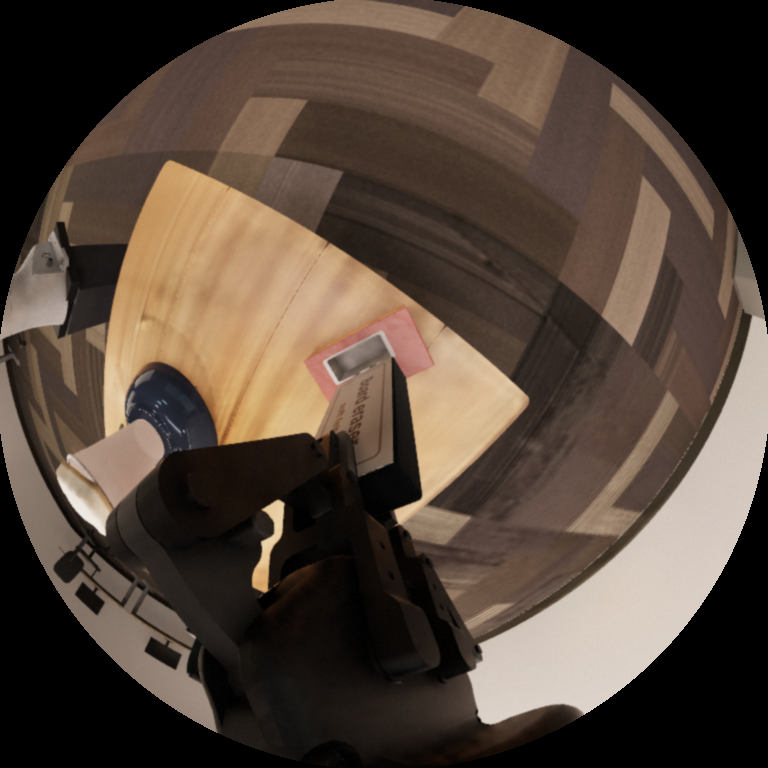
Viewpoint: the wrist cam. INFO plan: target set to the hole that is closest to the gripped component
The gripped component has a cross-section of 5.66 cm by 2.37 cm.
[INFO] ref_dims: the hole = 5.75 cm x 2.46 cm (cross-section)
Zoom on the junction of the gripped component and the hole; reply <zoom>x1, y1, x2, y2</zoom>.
<zoom>250, 300, 460, 510</zoom>
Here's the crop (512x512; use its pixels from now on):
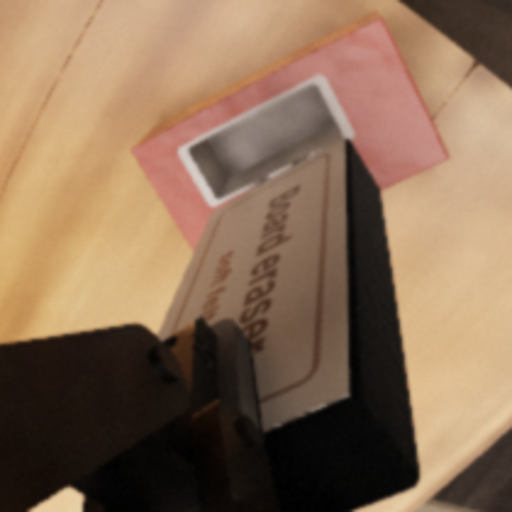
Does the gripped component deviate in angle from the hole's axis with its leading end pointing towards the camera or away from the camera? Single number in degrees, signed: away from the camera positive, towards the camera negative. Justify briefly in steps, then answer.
If it were straight, the gripped component would be seen about 21° from end-on
It's seen about 23° from end-on
Its rear end leans 23 - 21 = 2° away from the camera, so its leading end points towards the camera
Answer: -2
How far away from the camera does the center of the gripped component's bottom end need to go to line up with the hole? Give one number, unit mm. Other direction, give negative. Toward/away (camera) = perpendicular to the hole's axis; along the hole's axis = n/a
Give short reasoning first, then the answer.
Leading end at (294, 201), hole at (264, 142)
Gap along the axis ≈ 30.6 mm
Pushed straight in, it lands at (299, 173)
Its miss has a component of 19.1 px away from the camera
Scale that way ≈ 2.44 px/mm
Offset = 19.1 / 2.44 = 7.8 mm
Answer: -7.8
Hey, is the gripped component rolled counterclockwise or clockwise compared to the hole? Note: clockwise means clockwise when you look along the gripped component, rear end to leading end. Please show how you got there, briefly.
Across its leading end, its midline runs from (228, 238) to (364, 162)
Matched to the hole, that would run from (225, 234) to (367, 166)
So it's rolled about 4° counterclockwise
Answer: counterclockwise
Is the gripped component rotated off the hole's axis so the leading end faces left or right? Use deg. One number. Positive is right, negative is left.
-1
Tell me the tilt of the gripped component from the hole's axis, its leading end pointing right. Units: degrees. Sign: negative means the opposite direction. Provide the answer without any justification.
-1
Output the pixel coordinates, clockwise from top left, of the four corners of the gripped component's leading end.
(210, 212), (347, 133), (381, 190), (246, 263)
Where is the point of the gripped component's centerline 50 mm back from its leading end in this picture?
(282, 269)
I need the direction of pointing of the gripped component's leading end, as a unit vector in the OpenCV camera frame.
[0.02, -0.38, 0.92]
